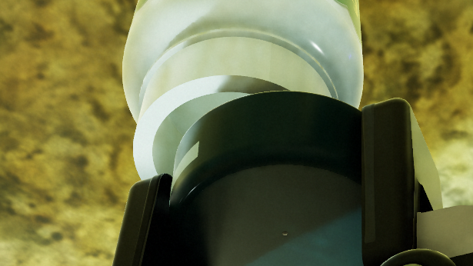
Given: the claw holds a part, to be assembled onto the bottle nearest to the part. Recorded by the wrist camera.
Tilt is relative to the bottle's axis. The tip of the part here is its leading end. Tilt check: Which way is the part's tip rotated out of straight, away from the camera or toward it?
The tip is rotated 8° toward the camera.

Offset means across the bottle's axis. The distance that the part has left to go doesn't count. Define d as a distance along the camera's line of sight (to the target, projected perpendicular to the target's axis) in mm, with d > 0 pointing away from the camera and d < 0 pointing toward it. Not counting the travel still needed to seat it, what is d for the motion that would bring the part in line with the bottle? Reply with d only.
1.5

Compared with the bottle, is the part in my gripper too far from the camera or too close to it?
It's too close to the camera.

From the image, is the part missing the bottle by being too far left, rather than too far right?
No

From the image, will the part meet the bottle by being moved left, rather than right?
Yes
